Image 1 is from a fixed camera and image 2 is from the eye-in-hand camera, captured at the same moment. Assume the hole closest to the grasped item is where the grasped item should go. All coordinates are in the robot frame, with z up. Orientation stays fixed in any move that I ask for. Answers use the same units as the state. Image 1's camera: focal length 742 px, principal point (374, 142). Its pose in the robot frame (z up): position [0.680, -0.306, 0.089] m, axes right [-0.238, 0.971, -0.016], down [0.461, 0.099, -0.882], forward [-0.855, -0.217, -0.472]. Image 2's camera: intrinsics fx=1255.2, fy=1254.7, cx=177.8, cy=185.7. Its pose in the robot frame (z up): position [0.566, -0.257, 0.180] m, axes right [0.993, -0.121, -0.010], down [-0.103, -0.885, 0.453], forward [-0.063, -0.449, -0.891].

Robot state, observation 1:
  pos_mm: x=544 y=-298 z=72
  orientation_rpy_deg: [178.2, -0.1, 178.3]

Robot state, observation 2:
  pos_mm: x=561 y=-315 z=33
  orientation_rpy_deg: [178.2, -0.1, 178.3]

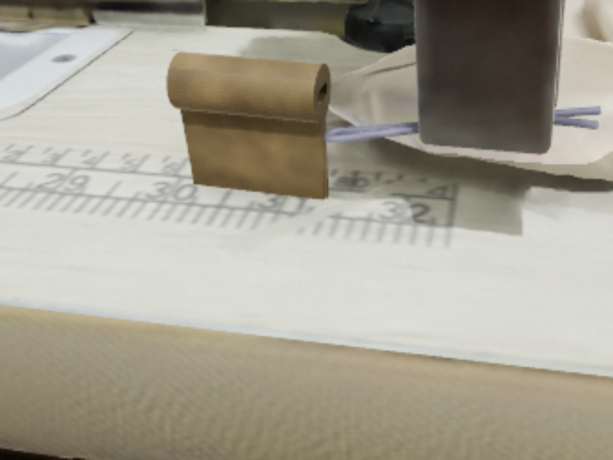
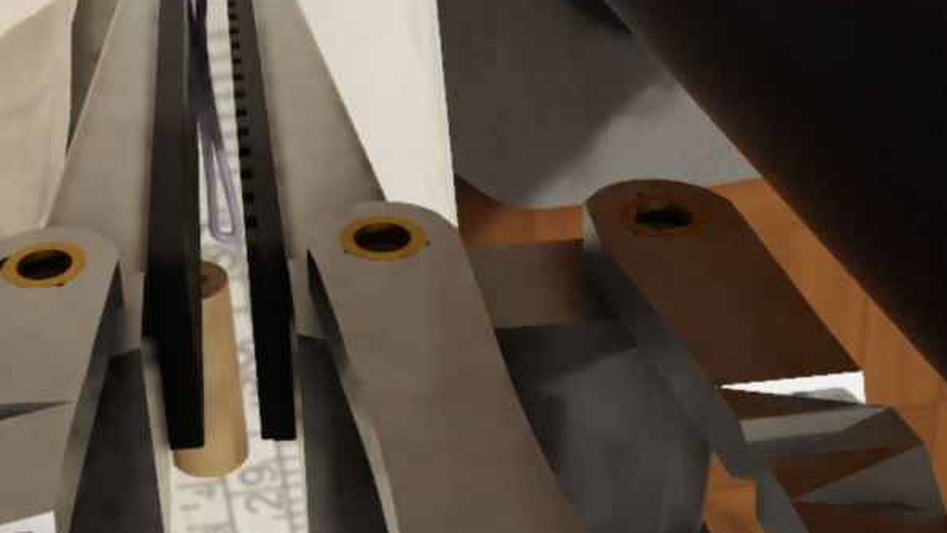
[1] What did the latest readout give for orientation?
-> [178.2, -0.1, 178.3]
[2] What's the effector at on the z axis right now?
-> 33
